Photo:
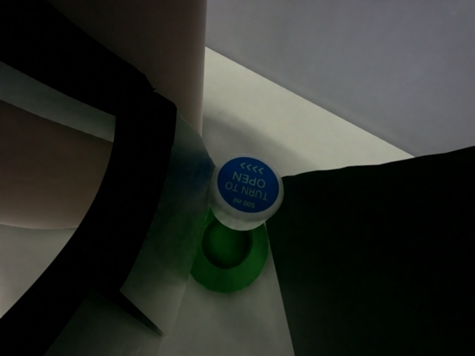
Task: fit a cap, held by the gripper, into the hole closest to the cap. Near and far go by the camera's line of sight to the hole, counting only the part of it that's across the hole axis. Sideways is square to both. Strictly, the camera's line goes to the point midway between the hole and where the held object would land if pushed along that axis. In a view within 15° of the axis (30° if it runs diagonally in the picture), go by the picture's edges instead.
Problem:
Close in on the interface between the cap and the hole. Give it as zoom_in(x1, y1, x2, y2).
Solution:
zoom_in(160, 160, 320, 320)
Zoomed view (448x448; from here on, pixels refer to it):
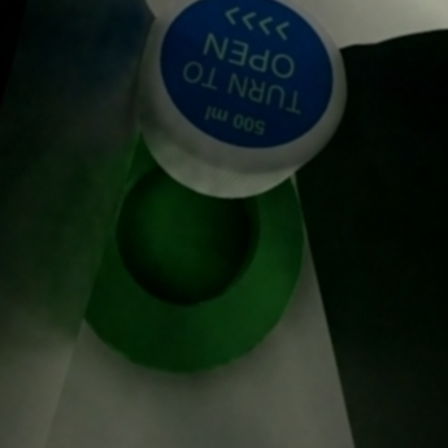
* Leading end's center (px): x=227, y=106
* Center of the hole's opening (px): x=190, y=219
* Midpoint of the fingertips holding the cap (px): x=234, y=27
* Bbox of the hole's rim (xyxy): [115, 148, 260, 305]
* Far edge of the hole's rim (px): x=222, y=157
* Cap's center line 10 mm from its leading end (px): x=239, y=81
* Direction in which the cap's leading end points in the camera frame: [-0.16, 0.50, 0.85]
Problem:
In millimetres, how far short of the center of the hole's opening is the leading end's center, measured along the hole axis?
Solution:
Unclear when looking along the axis: probably 29 to 40 mm. A look from the side would help.
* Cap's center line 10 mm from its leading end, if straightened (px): x=240, y=79
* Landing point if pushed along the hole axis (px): x=200, y=162
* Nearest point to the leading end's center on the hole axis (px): x=215, y=181
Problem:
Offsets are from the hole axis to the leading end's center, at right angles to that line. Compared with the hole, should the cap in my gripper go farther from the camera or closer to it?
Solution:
It should go closer to the camera.
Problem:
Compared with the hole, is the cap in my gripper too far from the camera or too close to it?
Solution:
It's too far from the camera.
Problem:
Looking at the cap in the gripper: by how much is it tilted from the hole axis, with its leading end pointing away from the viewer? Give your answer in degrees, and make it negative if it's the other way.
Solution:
+3
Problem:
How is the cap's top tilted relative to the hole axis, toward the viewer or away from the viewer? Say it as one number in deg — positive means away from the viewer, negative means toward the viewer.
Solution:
-3
